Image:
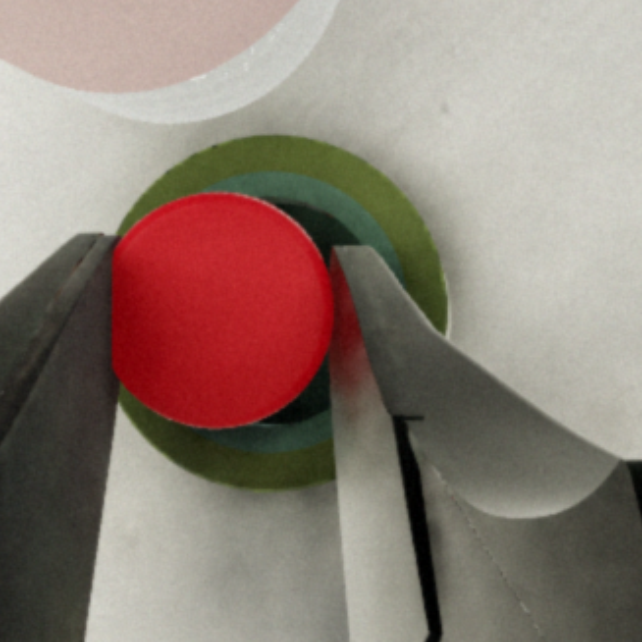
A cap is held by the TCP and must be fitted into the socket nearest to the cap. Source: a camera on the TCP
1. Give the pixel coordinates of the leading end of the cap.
[219, 304]
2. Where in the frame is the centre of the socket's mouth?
[266, 310]
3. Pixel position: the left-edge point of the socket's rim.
[155, 311]
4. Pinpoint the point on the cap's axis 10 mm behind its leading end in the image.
[216, 311]
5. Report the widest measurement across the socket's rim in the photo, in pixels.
230
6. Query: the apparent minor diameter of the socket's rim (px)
224
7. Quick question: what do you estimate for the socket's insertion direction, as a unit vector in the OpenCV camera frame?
[0.15, 0.11, 0.98]
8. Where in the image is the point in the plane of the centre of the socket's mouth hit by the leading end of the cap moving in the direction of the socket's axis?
[238, 309]
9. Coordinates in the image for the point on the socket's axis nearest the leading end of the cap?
[250, 305]
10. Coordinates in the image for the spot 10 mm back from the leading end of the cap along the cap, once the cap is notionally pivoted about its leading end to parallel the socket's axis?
[202, 300]
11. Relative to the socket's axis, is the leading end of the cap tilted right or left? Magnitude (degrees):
10 deg left
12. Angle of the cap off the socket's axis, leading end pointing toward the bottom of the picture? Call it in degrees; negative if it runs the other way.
-8
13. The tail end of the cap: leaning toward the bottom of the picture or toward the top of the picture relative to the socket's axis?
Down
